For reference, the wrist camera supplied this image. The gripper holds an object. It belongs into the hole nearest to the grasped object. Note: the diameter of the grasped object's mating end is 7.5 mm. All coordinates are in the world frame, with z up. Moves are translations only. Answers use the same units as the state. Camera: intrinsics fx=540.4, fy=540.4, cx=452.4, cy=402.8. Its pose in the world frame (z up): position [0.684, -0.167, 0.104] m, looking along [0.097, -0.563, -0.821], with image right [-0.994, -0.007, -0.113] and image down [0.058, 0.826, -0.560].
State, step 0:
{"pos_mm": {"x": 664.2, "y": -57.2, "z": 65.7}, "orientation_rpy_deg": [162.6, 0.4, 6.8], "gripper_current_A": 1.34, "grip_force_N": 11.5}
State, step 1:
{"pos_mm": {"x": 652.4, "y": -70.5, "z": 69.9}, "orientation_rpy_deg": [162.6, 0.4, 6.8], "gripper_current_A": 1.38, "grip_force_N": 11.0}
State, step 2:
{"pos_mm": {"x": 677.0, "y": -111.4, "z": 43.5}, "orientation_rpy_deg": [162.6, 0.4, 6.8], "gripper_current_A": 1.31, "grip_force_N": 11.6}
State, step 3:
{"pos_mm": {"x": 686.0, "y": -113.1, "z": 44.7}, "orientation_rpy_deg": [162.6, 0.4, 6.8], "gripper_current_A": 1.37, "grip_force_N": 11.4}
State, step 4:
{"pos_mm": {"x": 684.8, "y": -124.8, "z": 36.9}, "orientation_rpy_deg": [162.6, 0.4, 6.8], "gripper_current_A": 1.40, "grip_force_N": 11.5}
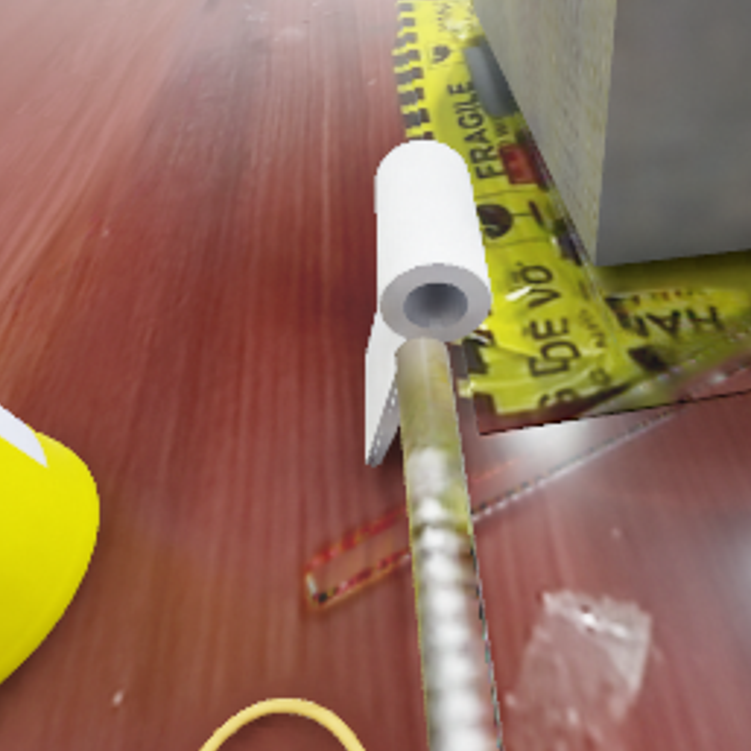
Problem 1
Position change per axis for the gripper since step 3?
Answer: {"x": -1.2, "y": -11.7, "z": -7.8}

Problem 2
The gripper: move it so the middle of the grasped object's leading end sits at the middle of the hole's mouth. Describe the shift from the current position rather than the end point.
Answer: {"x": -1.7, "y": -9.3, "z": -0.6}
